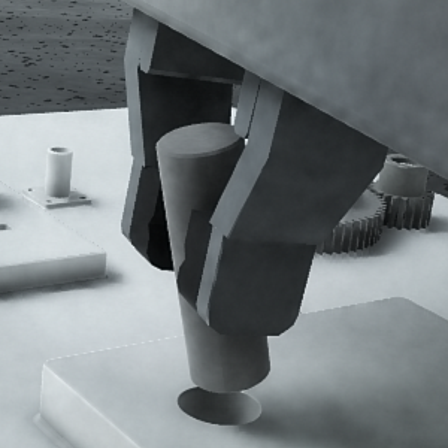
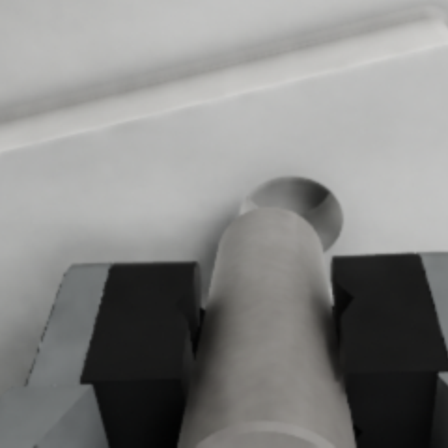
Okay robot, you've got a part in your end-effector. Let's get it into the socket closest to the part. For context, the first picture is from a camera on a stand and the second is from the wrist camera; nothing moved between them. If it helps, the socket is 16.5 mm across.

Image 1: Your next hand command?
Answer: Tilt the part's tail end 13° to the right and 7° further from the camera, pivoting on its leading end. Shift the part 1.3 mm to the left and 3.1 mm further from the camera. Then push it straight in.
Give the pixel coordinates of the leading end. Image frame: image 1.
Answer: (230, 372)
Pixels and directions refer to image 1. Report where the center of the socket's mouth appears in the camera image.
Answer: (219, 404)
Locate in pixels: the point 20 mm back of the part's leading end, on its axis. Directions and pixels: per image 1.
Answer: (218, 282)
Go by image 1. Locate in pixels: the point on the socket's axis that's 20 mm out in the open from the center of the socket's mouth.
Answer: (231, 313)
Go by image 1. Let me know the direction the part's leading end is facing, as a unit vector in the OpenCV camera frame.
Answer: [0.15, 0.88, 0.46]
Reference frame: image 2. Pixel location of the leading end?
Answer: (270, 256)
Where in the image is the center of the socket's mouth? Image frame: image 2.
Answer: (290, 221)
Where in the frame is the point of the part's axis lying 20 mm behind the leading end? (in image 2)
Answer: (269, 325)
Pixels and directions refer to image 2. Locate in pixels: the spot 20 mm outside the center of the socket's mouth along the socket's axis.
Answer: (295, 309)
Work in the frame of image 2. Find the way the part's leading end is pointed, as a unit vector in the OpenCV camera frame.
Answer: [0.02, -0.15, 0.99]
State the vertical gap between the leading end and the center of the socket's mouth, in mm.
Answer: 8.9 mm
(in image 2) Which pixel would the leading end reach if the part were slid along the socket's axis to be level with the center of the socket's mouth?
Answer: (269, 221)
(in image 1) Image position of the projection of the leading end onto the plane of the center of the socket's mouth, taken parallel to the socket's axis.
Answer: (225, 412)
